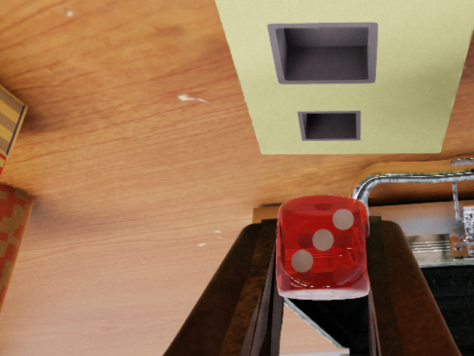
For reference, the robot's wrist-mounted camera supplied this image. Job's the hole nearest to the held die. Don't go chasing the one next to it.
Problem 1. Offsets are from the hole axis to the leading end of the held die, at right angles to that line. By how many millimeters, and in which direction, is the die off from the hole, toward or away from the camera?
1.9 mm away from the camera

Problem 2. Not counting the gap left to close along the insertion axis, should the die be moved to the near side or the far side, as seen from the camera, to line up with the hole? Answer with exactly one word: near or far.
near

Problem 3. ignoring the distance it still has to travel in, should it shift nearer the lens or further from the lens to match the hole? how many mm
nearer the lens, 1.9 mm

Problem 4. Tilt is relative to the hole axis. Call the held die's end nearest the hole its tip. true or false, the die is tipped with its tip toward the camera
true

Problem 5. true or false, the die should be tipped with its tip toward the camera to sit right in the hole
false
